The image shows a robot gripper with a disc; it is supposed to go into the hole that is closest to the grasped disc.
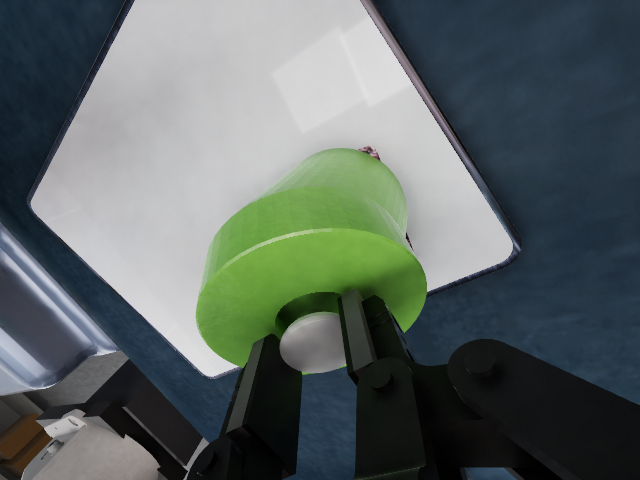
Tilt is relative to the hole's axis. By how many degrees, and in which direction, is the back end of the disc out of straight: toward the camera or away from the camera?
9°, toward the camera
